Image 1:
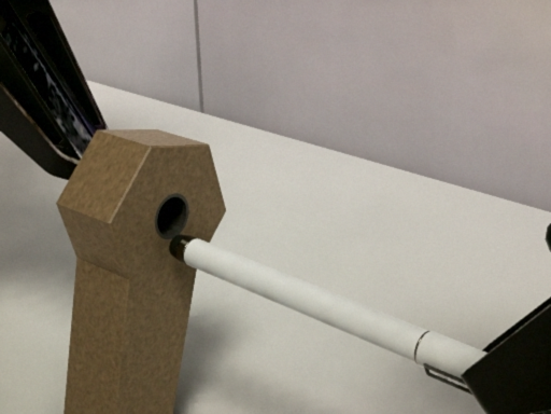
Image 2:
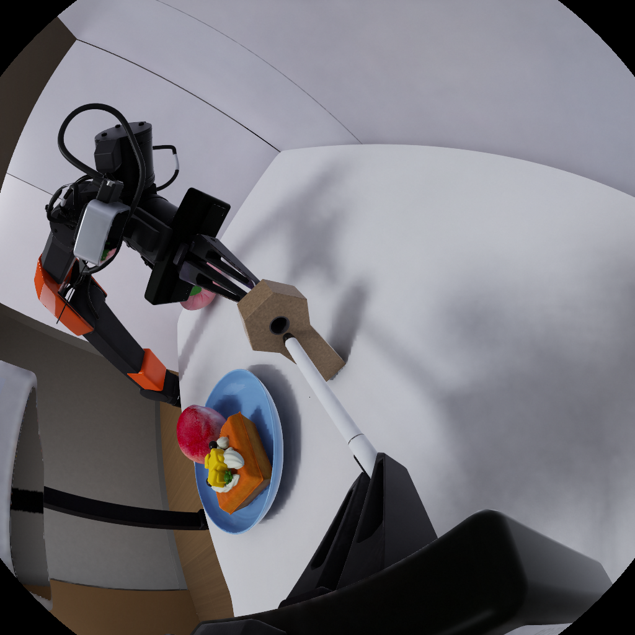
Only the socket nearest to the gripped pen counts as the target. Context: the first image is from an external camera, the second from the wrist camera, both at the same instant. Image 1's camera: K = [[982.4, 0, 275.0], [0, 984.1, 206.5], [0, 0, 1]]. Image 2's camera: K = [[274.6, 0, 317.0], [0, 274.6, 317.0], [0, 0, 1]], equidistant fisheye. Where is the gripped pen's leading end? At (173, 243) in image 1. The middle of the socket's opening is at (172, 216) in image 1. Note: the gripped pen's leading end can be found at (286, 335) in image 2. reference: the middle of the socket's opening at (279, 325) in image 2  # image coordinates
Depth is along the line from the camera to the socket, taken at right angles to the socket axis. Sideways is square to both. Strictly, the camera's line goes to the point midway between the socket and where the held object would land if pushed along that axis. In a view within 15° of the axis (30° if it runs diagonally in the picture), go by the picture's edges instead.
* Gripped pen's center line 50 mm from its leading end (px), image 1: (298, 295)
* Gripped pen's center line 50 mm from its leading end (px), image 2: (318, 383)
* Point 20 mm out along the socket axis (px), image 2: (290, 341)
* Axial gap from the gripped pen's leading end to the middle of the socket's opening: 3.4 mm
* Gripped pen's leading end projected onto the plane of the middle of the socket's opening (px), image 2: (284, 332)
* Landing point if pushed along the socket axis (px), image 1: (165, 240)
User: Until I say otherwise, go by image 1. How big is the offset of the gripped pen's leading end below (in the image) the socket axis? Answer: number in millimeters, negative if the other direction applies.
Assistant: 7.7
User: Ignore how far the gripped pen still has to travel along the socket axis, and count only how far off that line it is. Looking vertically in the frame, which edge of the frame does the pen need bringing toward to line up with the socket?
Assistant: The top edge
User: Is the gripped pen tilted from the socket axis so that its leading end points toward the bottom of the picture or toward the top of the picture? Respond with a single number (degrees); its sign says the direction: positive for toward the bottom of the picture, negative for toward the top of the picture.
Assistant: -1
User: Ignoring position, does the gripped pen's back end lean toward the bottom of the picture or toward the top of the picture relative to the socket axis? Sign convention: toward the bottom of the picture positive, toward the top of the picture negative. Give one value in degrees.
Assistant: 1
